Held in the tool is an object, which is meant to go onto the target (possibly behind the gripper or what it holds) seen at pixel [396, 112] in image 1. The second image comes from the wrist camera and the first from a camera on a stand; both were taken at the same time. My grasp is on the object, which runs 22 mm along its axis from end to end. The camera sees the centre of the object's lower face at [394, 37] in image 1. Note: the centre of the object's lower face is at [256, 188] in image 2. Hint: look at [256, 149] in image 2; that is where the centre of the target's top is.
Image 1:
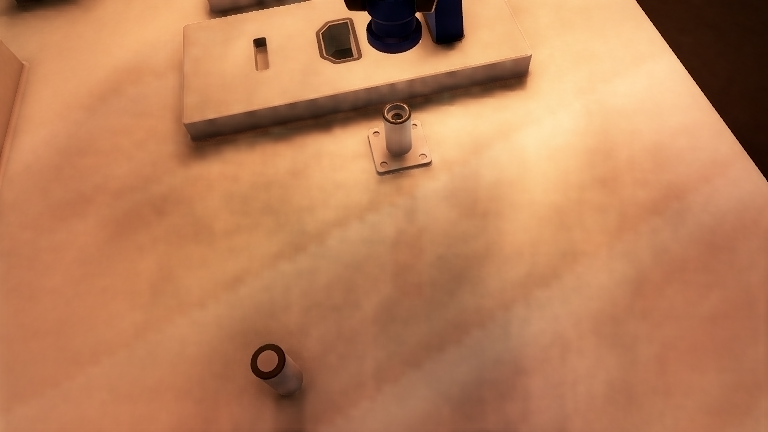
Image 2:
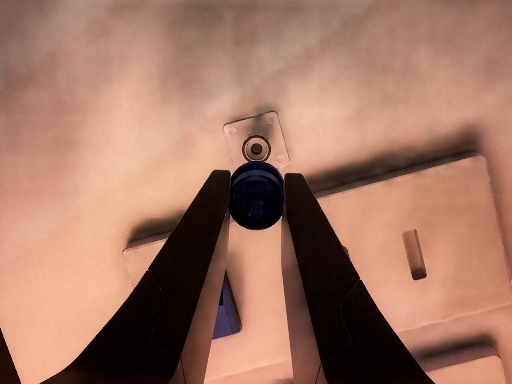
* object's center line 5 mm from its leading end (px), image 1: [393, 20]
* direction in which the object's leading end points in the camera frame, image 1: [0.06, 0.56, 0.83]
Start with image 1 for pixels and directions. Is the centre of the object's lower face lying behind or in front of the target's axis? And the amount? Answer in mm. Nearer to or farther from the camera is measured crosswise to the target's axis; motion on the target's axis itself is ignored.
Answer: behind, 7.8 mm
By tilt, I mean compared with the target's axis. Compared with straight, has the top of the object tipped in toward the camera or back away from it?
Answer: It has tipped 4 degrees back away from the camera.
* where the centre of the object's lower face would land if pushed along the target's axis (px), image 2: [257, 176]
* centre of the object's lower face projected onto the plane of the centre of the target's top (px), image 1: [397, 92]
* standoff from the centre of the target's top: 20.0 mm
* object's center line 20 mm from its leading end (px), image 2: [256, 209]
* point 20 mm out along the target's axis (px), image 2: [256, 157]
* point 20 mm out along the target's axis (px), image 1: [393, 58]
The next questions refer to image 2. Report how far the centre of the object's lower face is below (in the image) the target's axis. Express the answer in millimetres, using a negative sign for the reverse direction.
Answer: +7.8
